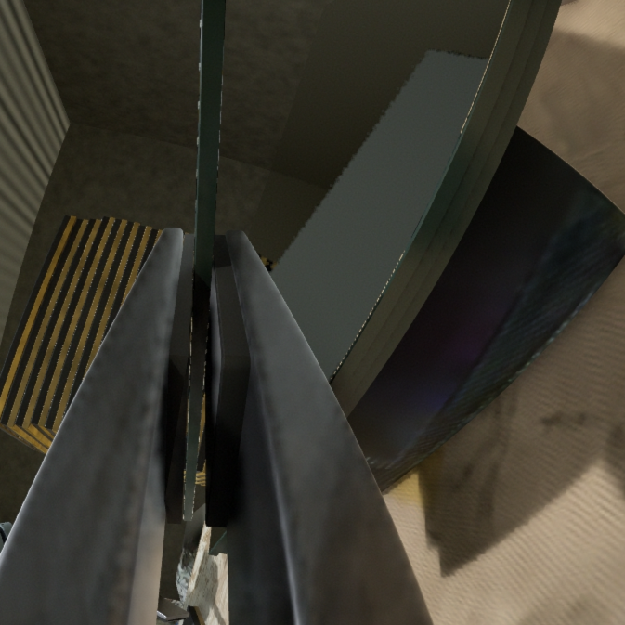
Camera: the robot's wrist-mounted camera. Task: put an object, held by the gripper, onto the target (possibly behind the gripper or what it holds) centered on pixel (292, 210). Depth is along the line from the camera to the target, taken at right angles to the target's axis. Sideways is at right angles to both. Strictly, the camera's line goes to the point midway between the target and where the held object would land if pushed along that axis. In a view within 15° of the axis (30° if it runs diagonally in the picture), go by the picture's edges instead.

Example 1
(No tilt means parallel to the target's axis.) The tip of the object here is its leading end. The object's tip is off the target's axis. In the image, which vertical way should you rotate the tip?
Down
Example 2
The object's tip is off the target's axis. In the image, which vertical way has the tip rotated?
Up
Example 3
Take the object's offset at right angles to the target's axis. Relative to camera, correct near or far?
Near
